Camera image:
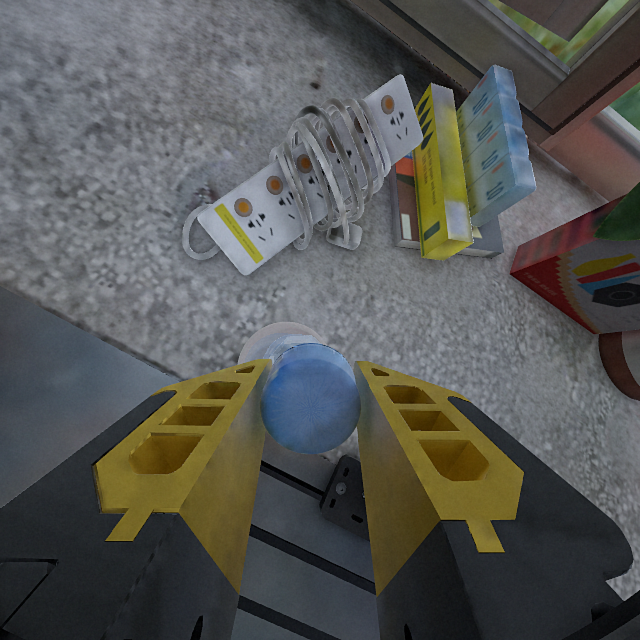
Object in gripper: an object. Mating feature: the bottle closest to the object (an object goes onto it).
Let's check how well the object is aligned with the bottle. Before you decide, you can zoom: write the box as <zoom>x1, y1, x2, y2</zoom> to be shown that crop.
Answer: <zoom>210, 300, 390, 480</zoom>
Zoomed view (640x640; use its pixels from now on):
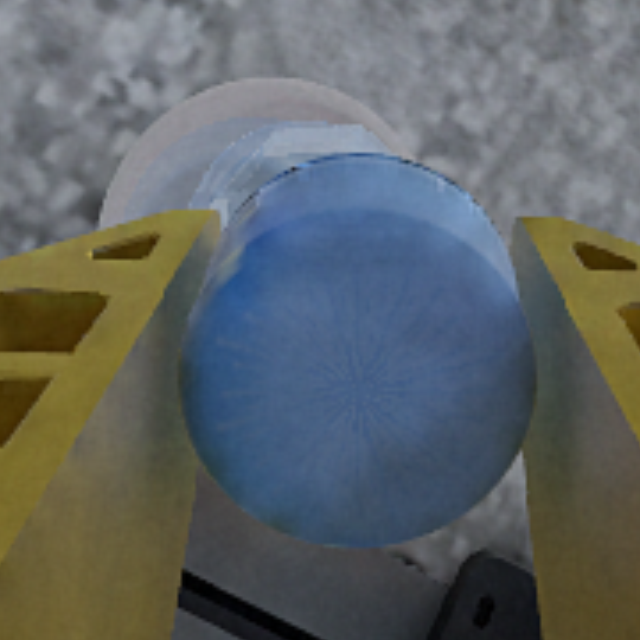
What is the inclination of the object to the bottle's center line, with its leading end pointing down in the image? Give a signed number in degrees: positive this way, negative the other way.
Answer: -20.7
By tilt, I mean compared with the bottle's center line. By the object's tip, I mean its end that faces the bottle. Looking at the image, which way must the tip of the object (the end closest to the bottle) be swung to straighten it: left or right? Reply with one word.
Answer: left
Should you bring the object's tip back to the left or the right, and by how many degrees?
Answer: The left, 12.1°
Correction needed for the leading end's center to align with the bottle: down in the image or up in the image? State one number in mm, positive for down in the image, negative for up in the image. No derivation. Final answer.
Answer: -6.8
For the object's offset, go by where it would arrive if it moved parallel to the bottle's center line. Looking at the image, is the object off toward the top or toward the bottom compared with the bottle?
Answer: It's off toward the bottom of the image.
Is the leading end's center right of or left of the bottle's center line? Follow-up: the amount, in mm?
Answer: right, 2.1 mm
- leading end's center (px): [360, 298]
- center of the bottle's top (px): [329, 235]
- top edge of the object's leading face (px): [361, 149]
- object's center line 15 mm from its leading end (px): [358, 368]
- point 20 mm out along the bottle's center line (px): [367, 230]
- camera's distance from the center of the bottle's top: 10.2 cm
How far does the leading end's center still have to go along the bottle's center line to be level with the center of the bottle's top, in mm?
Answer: Hard to tell when looking along the axis: roughly 0 to 11 mm. A look from the side would help.
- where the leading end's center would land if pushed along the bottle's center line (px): [346, 295]
